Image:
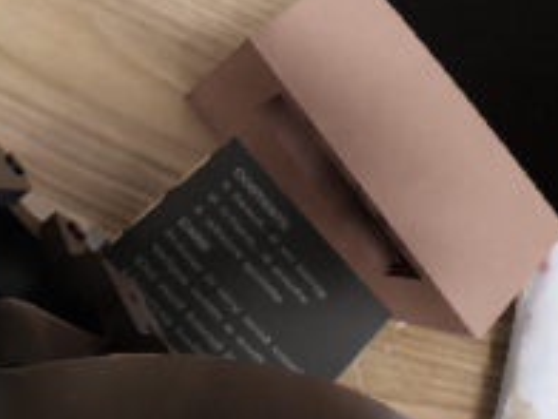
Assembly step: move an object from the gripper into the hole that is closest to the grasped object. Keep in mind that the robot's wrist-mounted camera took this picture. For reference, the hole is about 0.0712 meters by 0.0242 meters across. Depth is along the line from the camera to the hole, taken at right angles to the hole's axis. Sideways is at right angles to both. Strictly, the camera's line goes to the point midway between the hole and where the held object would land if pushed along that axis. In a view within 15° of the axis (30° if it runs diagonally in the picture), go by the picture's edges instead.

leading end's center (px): (302, 232)
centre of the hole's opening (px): (336, 193)
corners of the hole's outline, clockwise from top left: (253, 107), (280, 92), (422, 279), (383, 275)
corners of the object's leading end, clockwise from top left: (214, 150), (235, 135), (394, 314), (358, 312)
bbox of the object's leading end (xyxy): [214, 135, 394, 314]
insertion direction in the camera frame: [0.72, -0.57, 0.41]
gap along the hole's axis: 17.1 mm
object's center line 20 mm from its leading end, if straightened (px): (252, 277)
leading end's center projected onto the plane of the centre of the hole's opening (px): (341, 195)
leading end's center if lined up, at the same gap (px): (297, 229)
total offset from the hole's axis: 2.2 mm
